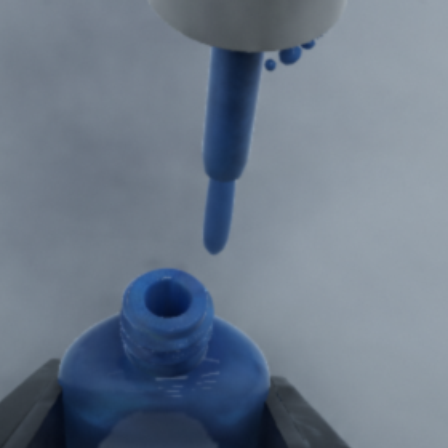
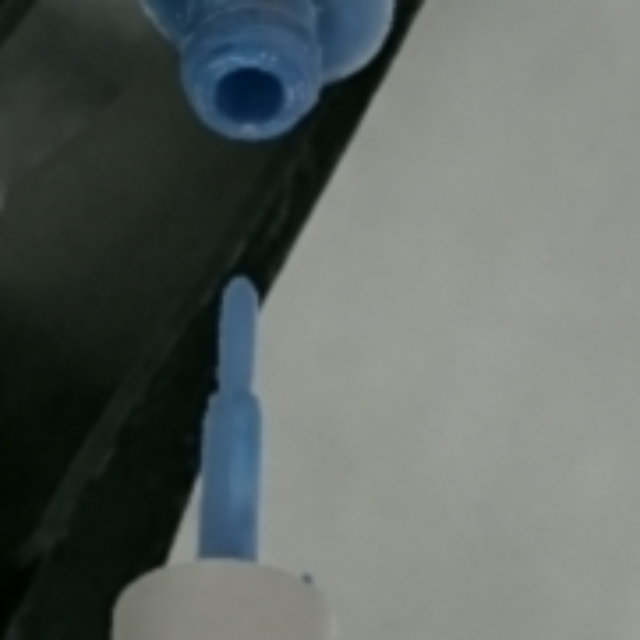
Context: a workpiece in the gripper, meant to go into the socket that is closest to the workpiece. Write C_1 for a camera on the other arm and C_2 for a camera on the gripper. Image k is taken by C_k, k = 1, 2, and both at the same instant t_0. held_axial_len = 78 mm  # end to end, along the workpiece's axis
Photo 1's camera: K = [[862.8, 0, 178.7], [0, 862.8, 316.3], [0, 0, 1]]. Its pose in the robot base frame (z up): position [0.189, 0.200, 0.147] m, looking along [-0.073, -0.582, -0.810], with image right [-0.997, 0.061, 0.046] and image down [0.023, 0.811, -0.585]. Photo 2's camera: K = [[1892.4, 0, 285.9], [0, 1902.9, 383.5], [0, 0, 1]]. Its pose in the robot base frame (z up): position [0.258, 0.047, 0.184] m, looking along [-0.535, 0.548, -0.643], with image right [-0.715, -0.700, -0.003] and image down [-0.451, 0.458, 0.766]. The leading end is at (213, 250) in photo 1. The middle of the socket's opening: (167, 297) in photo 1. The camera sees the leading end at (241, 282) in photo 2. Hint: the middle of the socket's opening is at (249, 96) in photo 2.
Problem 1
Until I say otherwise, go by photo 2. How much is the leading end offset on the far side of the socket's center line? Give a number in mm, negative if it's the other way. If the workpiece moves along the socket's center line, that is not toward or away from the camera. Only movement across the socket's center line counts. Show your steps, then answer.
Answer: Photo 2: leading end at (241, 282), socket at (249, 96)
Photo 1: leading end at (213, 250), socket at (167, 297)
Let g be the gap along the axis, d the offset away from photo 2's camera, and s the offset to the right in photo 2
s ≈ -0.4 mm
In photo 2 it looks 15.9 mm out along the axis: 0.66 g + 0.75 d = 15.9
In photo 1 it looks 5.8 mm out along the axis: 0.6 g - 0.53 d + 0.59 s = 5.8
Solving: g = 16.2 mm, d = 6.9 mm
=> 6.9
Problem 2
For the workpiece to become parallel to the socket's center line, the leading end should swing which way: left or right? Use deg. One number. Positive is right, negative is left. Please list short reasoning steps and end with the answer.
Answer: Leading end at (241, 282)
30 mm back along its center line: (226, 571)
If it were straight, that would be at (234, 569)
The difference has a component of 7.8 px left
At about 13.01 px/mm, that's 7.8 / 13.01 = 0.6 mm
Its tail end leans asin(0.6 / 30) = 1° that way, so its leading end points right
=> -1
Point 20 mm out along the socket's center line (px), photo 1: (173, 192)
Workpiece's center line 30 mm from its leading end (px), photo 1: (240, 31)
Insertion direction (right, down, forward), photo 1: [-0.05, 0.58, 0.81]
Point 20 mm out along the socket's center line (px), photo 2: (246, 258)
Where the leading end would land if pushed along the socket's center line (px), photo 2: (244, 154)
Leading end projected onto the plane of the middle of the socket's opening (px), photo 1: (204, 330)
